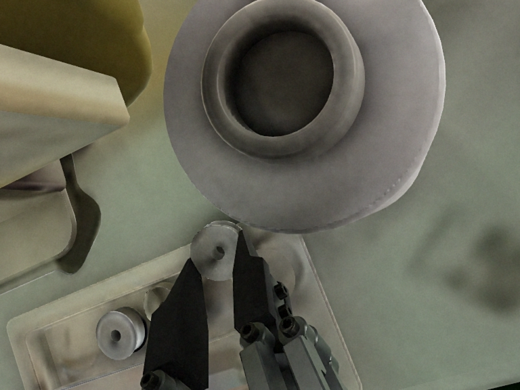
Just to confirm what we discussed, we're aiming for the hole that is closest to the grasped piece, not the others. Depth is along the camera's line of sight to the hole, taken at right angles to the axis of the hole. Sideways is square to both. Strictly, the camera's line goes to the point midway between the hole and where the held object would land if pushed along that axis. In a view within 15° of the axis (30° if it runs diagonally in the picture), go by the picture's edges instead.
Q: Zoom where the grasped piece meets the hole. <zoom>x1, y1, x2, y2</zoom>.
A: <zoom>150, 140, 380, 370</zoom>
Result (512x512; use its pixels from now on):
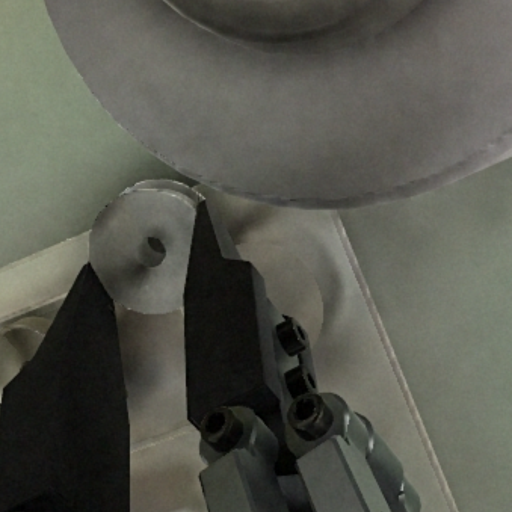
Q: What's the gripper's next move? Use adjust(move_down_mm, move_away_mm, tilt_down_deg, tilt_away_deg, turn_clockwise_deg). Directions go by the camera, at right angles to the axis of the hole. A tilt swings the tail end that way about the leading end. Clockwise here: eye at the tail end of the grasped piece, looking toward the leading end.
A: adjust(21.6, -11.4, -11, 5, 0)
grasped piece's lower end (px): (162,238)
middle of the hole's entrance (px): (258,308)
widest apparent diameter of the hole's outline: 136 px
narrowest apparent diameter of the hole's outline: 124 px
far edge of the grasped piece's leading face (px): (111,265)
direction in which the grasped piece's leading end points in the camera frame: [0.14, -0.14, 0.98]
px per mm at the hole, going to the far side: 4.5
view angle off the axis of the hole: 20.9°
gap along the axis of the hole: 4 mm
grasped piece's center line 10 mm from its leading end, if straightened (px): (142,244)
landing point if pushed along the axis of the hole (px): (169,236)
